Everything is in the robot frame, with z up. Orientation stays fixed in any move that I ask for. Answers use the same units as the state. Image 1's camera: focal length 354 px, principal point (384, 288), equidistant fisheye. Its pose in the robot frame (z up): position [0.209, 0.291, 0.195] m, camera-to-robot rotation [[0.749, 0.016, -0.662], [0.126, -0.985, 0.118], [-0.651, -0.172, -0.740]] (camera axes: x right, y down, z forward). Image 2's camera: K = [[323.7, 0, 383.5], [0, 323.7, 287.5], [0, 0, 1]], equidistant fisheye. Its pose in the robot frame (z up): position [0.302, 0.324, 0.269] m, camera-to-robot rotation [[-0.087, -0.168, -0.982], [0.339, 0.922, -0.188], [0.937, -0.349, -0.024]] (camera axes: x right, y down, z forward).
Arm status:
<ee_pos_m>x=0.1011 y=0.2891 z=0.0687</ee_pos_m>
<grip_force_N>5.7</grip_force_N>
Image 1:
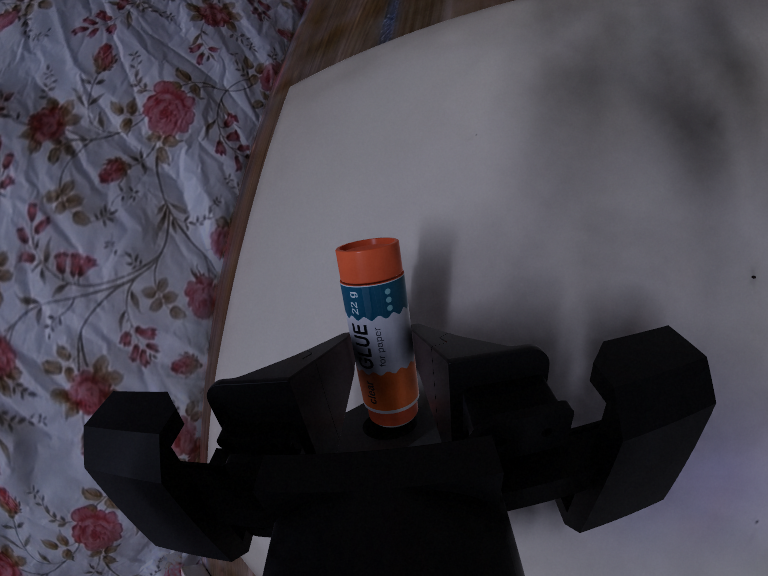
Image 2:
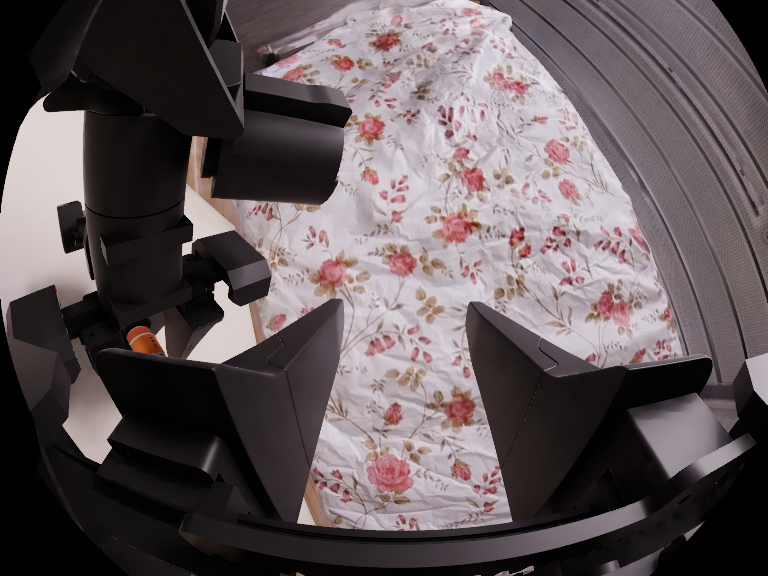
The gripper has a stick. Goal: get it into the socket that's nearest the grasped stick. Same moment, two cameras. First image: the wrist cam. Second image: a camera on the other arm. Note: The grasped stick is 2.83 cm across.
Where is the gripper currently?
x=0.1011 y=0.2891 z=0.0687
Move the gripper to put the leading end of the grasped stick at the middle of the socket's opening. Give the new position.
x=0.0984 y=0.2830 z=0.0676
